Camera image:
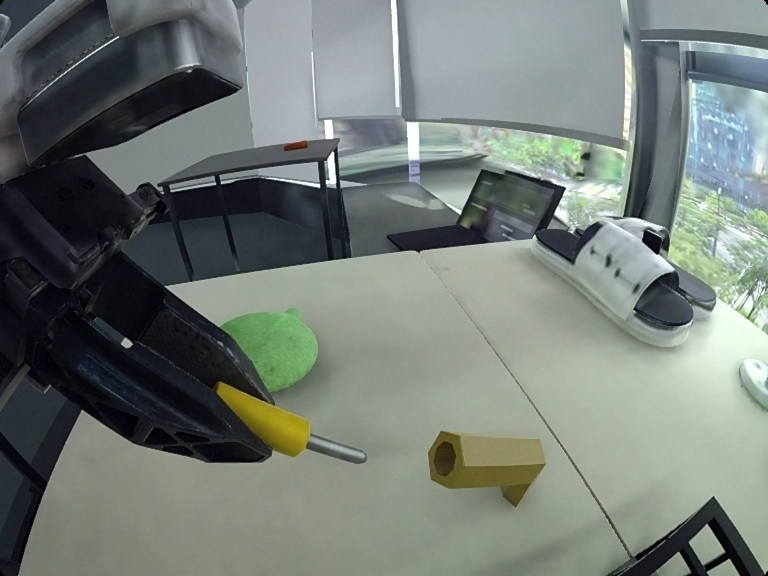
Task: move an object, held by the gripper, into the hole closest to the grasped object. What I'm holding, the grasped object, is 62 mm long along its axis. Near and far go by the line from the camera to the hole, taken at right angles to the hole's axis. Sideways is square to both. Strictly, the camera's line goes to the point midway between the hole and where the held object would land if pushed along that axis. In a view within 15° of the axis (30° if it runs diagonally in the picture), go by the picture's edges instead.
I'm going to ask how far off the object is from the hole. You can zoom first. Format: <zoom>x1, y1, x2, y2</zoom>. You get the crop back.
<zoom>160, 230, 490, 560</zoom>
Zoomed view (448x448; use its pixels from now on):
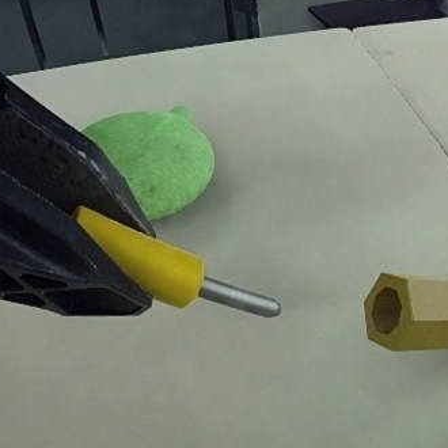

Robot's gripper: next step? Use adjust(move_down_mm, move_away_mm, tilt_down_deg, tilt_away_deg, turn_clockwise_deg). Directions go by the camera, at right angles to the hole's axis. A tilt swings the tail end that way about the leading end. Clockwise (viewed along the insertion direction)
adjust(-2.6, -3.7, 8, 11, 0)

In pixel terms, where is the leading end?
[278, 310]

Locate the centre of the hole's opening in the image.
[386, 310]

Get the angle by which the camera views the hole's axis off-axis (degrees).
53.5 degrees

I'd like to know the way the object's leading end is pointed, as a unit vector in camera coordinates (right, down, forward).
[0.76, 0.49, 0.42]

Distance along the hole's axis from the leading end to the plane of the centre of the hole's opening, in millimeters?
34.9 mm

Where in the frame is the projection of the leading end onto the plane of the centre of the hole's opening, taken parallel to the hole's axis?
[378, 318]

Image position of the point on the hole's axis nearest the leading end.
[284, 302]
